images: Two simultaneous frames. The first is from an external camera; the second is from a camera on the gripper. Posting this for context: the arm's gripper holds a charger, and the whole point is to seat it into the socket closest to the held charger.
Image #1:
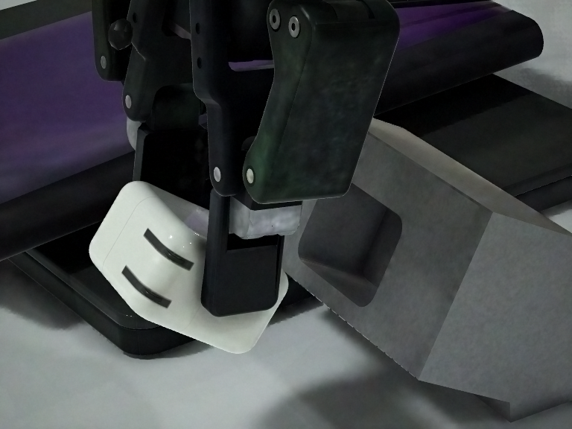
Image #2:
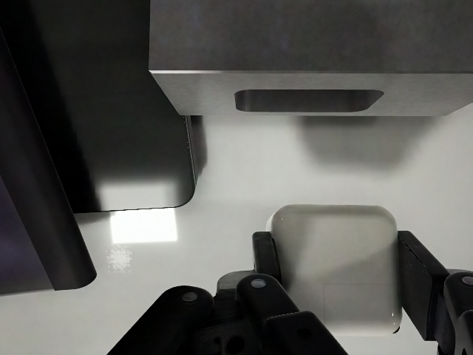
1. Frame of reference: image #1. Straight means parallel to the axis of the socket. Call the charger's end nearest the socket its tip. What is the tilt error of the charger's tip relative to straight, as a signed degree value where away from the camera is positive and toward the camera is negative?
+2°

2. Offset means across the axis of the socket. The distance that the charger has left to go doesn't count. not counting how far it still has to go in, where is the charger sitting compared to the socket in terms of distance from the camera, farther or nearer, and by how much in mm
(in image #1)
nearer, 5.7 mm

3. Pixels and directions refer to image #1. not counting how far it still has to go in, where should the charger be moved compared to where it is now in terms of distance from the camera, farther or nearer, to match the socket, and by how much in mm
farther, 5.7 mm

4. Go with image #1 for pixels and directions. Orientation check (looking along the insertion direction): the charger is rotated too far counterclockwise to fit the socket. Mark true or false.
False

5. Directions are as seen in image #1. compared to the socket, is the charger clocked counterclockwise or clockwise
clockwise

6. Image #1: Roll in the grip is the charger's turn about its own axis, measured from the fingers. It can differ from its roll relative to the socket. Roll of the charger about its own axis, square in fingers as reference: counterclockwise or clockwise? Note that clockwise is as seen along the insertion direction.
Clockwise

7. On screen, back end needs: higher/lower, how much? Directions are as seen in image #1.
Lower, 7°
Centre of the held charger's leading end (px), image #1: [246, 291]
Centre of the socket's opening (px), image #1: [348, 238]
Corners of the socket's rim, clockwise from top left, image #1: [330, 168], [407, 221], [367, 313], [293, 255]
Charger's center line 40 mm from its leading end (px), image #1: [141, 247]
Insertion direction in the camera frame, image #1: [0.79, 0.23, 0.56]
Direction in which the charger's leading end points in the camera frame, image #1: [0.74, 0.34, 0.58]
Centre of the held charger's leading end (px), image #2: [327, 207]
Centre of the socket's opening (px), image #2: [304, 101]
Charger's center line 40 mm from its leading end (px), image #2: [330, 317]
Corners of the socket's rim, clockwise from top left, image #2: [233, 89], [389, 89], [363, 112], [236, 111]
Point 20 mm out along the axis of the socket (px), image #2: [305, 160]
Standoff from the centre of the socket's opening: 35.5 mm
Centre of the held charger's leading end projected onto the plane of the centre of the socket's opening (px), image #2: [326, 115]
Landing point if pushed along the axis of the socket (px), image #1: [338, 315]
